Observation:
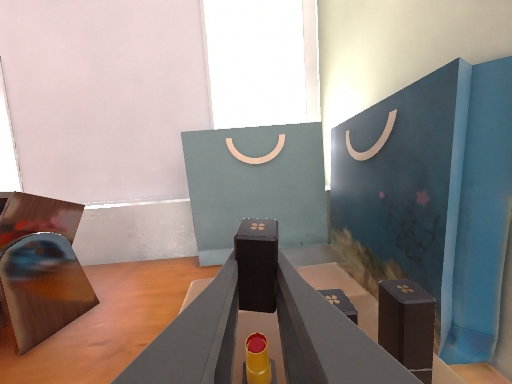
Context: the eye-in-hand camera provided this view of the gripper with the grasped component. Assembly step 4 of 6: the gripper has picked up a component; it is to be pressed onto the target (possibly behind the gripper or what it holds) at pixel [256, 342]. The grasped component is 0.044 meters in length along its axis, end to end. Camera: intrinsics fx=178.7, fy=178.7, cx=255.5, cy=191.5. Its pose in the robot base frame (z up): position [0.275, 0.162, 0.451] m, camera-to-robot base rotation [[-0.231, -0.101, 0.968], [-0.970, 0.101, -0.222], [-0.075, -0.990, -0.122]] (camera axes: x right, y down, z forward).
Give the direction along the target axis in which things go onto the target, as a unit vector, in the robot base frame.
[0.00, 0.00, -1.00]

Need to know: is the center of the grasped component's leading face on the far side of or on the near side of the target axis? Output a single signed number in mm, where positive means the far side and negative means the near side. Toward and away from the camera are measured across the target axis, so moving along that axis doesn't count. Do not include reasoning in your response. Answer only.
2

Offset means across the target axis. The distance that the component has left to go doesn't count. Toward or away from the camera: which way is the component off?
Away from the camera

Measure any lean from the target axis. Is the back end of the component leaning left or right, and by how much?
Right, 3°

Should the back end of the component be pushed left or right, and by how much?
Left, 3°

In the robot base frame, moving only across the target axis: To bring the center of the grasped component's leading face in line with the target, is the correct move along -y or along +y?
+y

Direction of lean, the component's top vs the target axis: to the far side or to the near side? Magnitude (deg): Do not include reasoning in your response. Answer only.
Near side, 11°

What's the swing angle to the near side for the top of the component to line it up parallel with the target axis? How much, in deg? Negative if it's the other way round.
-11

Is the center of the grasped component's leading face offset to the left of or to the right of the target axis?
Right

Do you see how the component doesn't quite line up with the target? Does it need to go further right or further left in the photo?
It needs to go further left.

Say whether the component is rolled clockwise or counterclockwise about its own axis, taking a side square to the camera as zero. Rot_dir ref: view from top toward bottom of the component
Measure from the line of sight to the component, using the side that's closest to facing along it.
Clockwise

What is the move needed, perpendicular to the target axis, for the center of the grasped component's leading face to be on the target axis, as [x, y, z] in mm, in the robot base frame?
[-1.1, 3.4, 0.0]

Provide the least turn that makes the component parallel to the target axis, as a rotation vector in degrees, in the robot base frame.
[-1, 11, 0]

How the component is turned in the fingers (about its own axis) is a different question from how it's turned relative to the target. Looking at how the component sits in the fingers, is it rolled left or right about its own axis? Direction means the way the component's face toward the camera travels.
Left

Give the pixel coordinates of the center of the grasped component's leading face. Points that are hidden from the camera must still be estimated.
[258, 294]

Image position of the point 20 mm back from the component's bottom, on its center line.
[257, 266]

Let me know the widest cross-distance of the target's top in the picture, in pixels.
23 px

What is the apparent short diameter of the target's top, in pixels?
21 px

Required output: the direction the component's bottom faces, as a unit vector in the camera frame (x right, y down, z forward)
[0.01, 0.95, 0.30]

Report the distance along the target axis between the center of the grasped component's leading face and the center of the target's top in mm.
29 mm

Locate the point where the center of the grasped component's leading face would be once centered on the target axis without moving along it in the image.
[252, 297]

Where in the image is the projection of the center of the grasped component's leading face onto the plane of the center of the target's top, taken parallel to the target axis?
[261, 339]
